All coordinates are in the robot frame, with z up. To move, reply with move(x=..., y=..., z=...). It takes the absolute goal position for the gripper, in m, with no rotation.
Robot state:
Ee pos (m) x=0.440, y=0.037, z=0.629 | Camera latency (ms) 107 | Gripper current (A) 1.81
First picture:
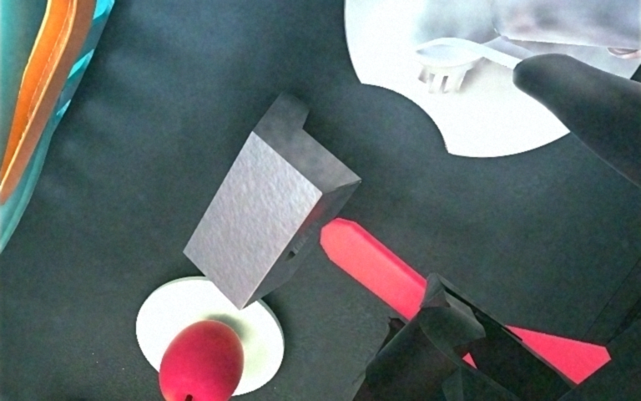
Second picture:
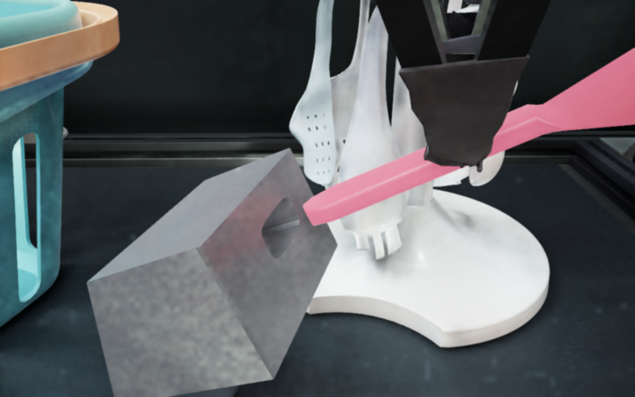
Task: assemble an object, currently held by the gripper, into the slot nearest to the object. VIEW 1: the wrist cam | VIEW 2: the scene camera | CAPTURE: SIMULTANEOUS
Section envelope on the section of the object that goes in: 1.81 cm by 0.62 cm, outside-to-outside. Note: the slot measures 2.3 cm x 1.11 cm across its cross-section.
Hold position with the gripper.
move(x=0.440, y=0.037, z=0.629)
